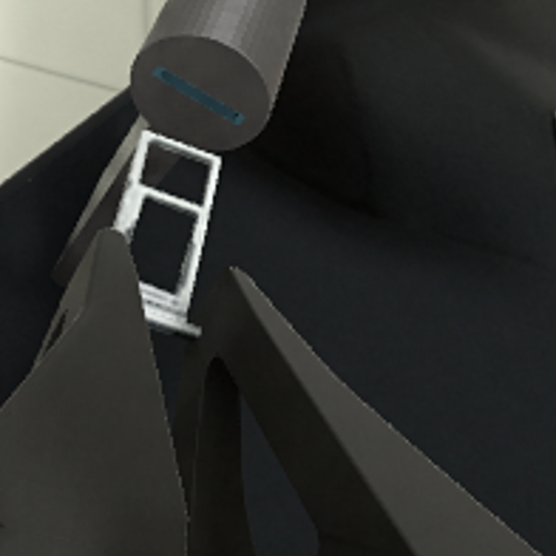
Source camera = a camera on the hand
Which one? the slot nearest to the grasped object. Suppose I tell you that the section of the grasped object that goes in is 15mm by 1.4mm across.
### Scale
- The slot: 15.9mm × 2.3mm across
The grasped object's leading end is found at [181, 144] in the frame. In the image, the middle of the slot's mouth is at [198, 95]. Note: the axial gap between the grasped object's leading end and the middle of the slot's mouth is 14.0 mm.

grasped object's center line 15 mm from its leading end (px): [163, 222]
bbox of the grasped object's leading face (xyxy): [140, 127, 221, 160]
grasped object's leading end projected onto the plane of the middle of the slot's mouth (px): [202, 95]
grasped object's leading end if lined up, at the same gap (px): [177, 144]
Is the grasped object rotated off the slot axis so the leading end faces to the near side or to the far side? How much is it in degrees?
18.0° to the near side
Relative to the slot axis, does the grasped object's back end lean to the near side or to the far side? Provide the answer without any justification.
far side
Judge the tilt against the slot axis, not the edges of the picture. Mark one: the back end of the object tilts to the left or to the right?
right
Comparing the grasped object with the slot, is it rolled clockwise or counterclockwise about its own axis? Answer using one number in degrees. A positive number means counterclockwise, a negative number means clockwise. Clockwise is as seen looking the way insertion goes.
0.1
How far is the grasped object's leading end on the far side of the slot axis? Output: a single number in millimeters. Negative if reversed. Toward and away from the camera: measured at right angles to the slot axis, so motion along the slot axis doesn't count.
-0.3
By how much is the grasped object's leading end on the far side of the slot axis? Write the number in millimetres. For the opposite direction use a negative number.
-0.3
